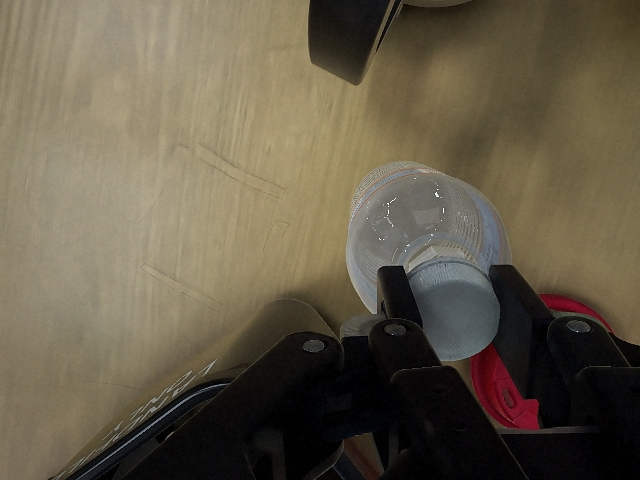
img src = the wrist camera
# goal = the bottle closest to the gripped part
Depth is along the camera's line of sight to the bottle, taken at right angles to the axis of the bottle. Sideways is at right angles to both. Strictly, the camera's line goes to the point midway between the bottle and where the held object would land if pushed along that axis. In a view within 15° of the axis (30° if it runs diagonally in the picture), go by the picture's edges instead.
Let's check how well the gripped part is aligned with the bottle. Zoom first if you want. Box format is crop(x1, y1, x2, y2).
crop(340, 220, 530, 410)
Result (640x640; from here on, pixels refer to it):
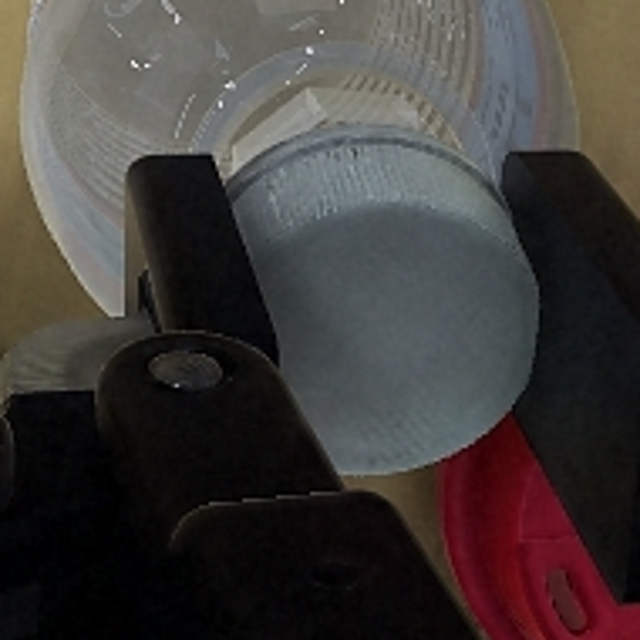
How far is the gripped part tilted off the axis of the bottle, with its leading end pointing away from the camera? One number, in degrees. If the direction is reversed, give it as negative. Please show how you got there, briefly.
Leading end at (350, 267)
10 mm back along its center line: (372, 330)
If it were straight, that would be at (368, 301)
The difference has a component of 29.4 px farther from the camera
At about 11.6 px/mm, that's 29.4 / 11.6 = 2.5 mm
Its tail end leans asin(2.5 / 10) = 14° that way, so its leading end points closer to the camera
=> -14
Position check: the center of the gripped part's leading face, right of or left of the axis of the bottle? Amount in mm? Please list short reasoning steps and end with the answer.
Leading end at (350, 267), bottle at (354, 223)
Gap along the axis ≈ 11.4 mm
Pushed straight on, it lands at (332, 233)
Its miss has a component of 24.4 px left
Scale that way ≈ 10.77 px/mm
Offset = 24.4 / 10.77 = 2.3 mm
=> 2.3 mm left
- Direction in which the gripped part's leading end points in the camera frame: [0.01, -0.43, 0.90]
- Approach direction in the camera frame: [0.07, -0.18, 0.98]
